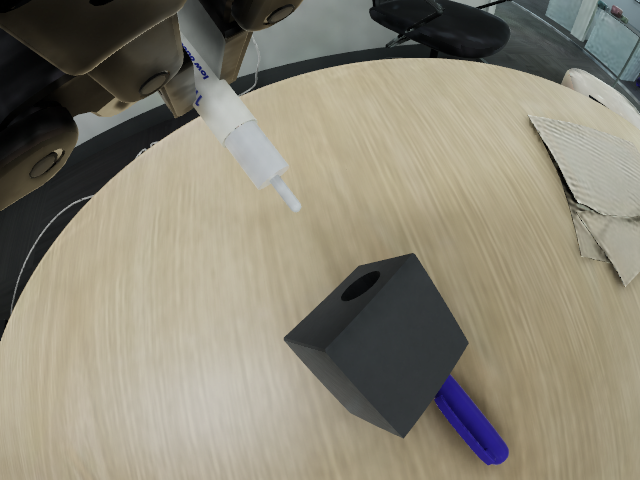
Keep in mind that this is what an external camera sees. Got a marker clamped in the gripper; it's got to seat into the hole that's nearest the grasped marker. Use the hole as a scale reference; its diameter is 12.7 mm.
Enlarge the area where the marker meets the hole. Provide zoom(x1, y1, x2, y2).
zoom(130, 60, 430, 360)
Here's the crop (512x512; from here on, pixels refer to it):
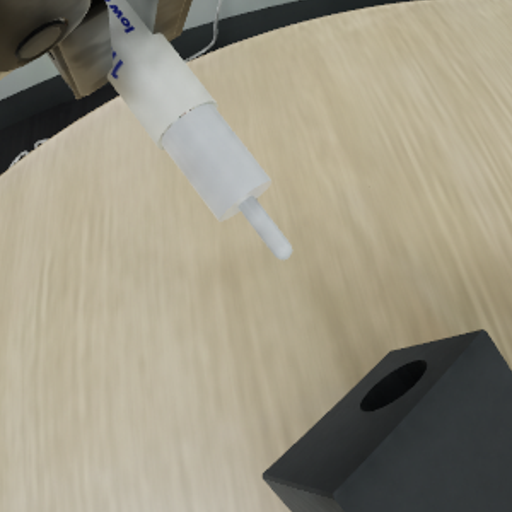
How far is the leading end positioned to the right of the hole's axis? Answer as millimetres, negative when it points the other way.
-1.4
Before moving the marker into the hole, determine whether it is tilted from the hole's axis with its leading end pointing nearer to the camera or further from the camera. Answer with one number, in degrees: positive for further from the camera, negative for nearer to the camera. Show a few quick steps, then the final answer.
Leading end at (288, 258)
30 mm back along its center line: (170, 101)
If it were straight, that would be at (171, 98)
The difference has a component of 1.4 px further from the camera
At about 2.36 px/mm, that's 1.4 / 2.36 = 0.6 mm
Its tail end leans asin(0.6 / 30) = 1° that way, so its leading end points nearer to the camera
So: -1
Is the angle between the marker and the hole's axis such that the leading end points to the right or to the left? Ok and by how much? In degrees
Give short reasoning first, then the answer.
Leading end at (288, 258)
30 mm back along its center line: (170, 101)
If it were straight, that would be at (171, 98)
The difference has a component of 2.9 px to the left
At about 6.67 px/mm, that's 2.9 / 6.67 = 0.4 mm
Its tail end leans asin(0.4 / 30) = 1° that way, so its leading end points to the right
So: 1° right
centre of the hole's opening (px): (393, 385)
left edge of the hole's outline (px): (360, 409)
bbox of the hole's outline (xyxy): [360, 359, 426, 411]
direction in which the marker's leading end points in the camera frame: [0.60, 0.79, 0.10]
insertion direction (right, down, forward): [0.59, 0.80, 0.12]
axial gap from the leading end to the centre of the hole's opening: 25.5 mm
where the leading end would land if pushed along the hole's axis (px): (389, 395)
